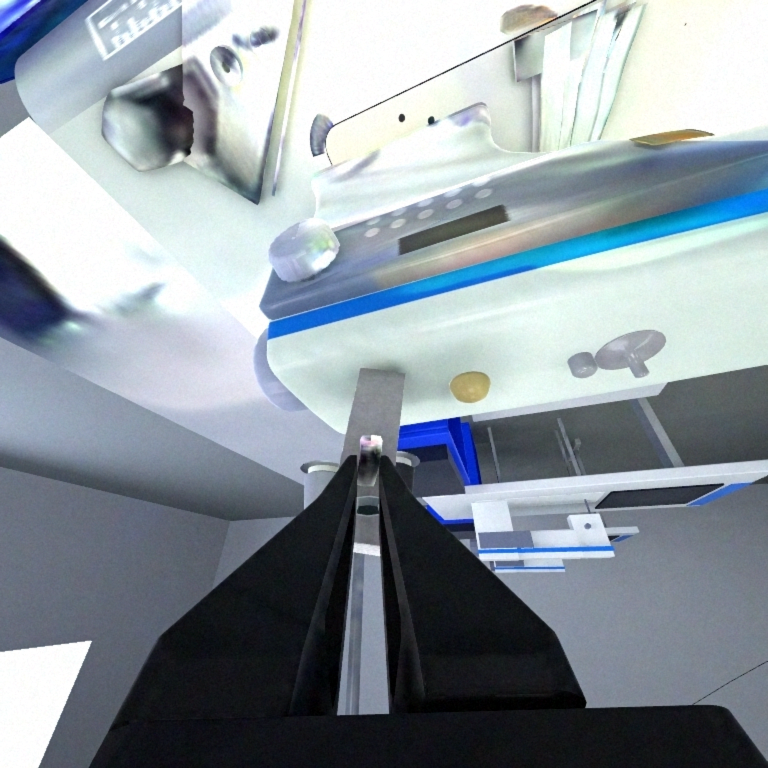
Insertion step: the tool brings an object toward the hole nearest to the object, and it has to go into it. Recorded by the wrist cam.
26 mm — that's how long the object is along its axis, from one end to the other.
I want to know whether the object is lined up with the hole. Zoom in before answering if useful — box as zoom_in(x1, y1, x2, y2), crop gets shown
zoom_in(310, 410, 440, 540)
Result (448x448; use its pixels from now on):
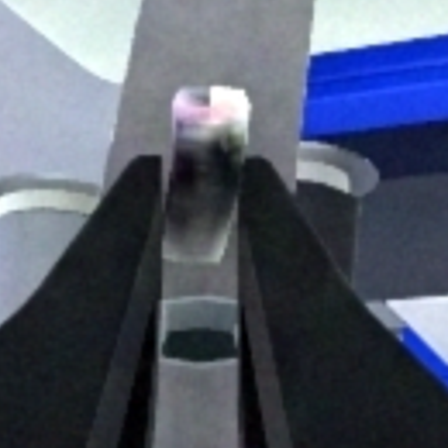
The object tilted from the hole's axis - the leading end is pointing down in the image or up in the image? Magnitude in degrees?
down, 14°
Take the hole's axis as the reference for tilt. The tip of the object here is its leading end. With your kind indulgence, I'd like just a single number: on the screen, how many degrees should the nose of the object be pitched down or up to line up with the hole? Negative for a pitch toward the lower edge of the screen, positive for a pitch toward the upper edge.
+14°
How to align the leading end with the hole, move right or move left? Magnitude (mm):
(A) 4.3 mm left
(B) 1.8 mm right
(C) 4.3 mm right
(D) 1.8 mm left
B
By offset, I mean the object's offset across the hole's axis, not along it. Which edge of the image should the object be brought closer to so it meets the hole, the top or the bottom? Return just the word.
bottom
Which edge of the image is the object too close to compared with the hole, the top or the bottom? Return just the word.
top
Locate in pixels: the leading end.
(192, 245)
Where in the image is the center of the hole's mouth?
(202, 330)
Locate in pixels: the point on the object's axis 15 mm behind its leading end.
(202, 169)
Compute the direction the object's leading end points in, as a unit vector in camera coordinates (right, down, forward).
[-0.11, 0.74, 0.66]
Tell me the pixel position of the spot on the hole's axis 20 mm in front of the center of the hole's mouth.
(207, 289)
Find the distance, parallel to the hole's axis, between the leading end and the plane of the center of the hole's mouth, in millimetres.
Can't tell exactly from nearly end-on: roughly 6 to 21 mm. A look from the side would help.
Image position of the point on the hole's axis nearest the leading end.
(206, 299)
